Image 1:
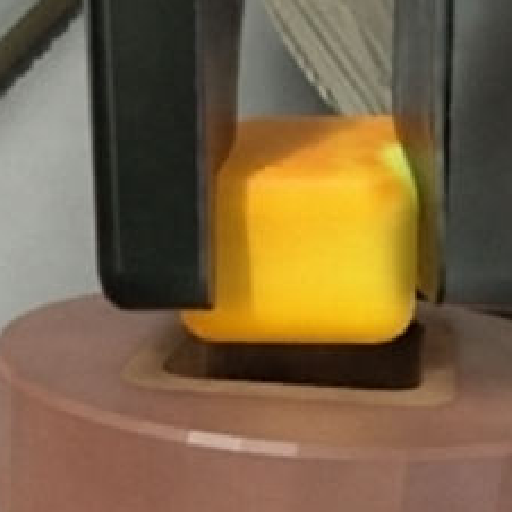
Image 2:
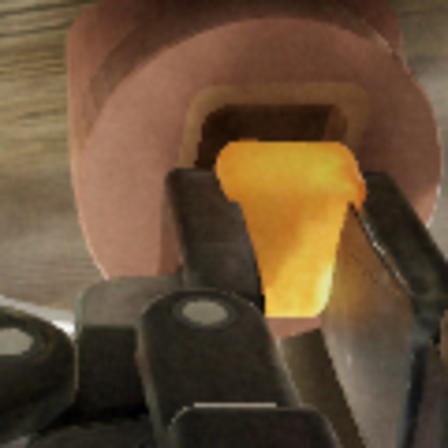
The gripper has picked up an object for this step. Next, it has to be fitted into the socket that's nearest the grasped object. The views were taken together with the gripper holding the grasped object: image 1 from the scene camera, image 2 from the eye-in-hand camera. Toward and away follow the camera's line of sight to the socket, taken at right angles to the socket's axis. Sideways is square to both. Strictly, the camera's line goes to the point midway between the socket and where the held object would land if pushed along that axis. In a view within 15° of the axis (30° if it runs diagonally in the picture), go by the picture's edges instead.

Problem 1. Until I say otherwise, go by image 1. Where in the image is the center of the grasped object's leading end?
(312, 298)

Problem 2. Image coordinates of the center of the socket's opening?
(307, 343)

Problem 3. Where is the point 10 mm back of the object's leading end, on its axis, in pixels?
(312, 171)

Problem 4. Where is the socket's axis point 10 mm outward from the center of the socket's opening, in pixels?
(317, 215)

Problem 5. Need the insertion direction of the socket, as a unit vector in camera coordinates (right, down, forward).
[-0.06, 0.96, 0.26]

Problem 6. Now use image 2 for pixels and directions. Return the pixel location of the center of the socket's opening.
(261, 188)

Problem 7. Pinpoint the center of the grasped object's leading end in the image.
(268, 200)

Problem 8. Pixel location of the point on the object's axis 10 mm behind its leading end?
(279, 252)

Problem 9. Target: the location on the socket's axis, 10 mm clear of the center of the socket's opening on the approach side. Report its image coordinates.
(279, 225)

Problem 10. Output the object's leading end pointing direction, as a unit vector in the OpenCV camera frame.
[0.02, -0.56, 0.83]

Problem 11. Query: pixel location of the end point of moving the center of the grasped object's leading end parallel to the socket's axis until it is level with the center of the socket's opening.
(262, 187)

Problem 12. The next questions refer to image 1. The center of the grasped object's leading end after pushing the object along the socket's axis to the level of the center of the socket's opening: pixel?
(308, 343)

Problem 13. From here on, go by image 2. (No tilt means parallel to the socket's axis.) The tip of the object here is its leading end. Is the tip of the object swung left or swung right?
It's swung right.

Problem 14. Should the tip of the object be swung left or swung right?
It should be swung left.

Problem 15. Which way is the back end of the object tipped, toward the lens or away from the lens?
Away from the lens

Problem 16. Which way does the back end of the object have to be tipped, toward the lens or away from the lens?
Toward the lens
